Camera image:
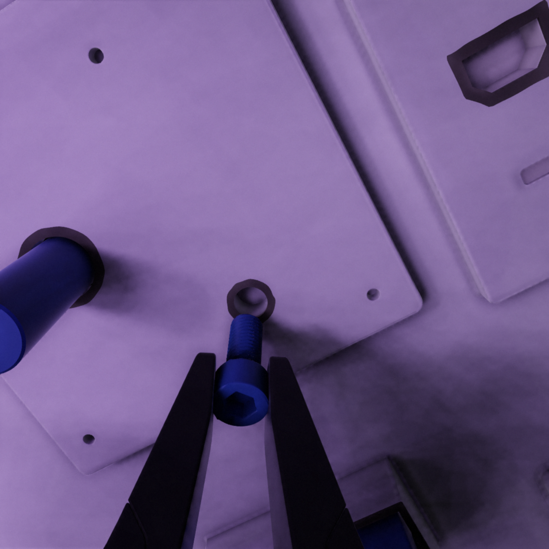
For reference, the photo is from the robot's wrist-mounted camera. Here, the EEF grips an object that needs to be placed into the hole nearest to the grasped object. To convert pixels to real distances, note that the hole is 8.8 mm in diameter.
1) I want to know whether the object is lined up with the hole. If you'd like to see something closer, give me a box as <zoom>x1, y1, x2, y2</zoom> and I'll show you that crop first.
<zoom>130, 240, 320, 430</zoom>
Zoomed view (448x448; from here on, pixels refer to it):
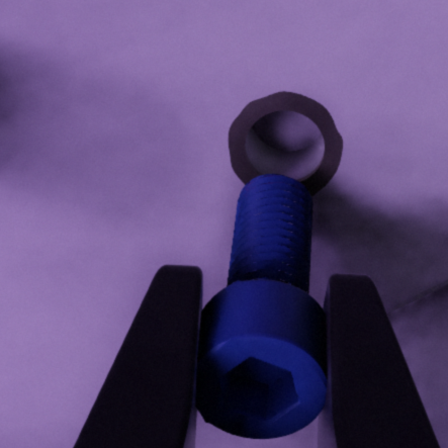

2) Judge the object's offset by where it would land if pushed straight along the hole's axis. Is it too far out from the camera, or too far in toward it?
Too far out from the camera, 5 mm.
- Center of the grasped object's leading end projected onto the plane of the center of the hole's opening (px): (277, 184)
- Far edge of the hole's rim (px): (281, 184)
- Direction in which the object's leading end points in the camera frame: [0.01, -0.50, 0.87]
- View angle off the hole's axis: 22°
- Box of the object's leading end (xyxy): [237, 169, 313, 231]
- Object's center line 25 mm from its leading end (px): (261, 359)

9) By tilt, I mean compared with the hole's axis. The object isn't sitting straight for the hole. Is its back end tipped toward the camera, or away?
Away

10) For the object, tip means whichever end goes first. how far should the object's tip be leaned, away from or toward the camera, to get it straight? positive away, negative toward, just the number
+11°
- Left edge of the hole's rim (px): (244, 143)
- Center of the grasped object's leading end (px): (275, 201)
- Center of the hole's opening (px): (284, 147)
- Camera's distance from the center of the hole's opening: 14.3 cm
